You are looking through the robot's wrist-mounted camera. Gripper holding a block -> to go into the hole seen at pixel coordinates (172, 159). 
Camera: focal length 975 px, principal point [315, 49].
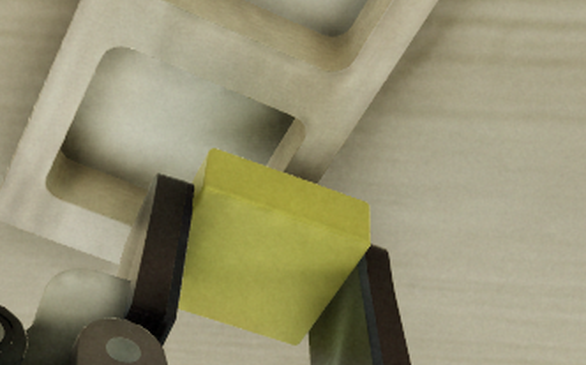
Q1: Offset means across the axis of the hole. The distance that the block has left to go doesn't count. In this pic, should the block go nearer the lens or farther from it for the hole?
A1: Nearer
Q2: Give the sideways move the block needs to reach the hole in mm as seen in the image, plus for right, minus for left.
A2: -18 mm
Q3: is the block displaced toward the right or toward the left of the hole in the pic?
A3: toward the right
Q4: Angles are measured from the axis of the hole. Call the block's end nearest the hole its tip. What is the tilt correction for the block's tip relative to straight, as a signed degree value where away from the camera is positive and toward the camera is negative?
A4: +3°
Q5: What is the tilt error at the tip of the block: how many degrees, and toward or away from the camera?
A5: 3° toward the camera
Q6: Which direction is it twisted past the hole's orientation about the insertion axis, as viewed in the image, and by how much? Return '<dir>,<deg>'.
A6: counterclockwise,2
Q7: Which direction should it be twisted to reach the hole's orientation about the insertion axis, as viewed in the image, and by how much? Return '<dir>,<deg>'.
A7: clockwise,2
